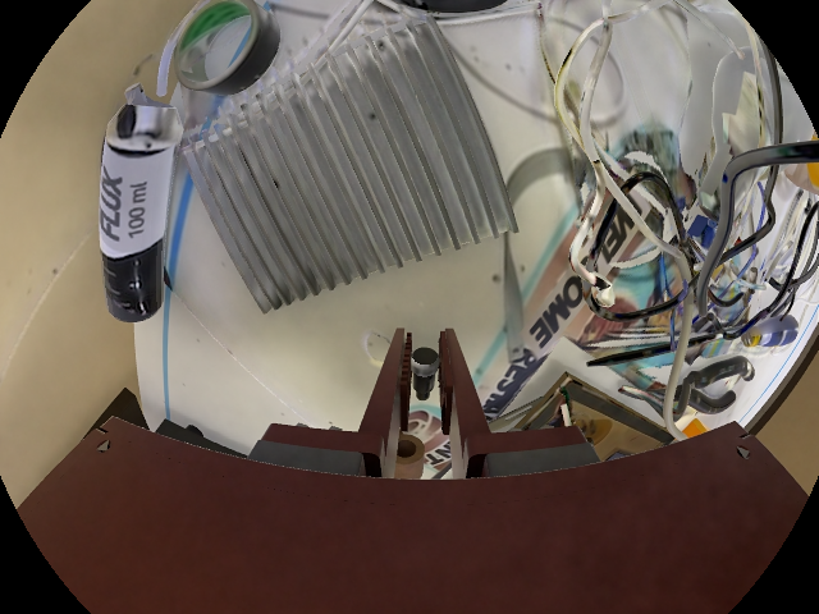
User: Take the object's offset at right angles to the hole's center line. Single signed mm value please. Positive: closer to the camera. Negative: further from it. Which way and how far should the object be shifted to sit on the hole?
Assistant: 7.4
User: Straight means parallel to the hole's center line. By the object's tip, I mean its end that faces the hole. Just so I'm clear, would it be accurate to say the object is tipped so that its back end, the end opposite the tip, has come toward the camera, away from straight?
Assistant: Yes
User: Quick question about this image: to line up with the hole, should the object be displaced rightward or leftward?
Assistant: It should be displaced leftward.
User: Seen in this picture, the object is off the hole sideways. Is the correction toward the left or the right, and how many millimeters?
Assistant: Toward the left, 8.3 mm
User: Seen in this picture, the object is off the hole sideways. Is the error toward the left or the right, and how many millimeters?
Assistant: Toward the right, 8.3 mm
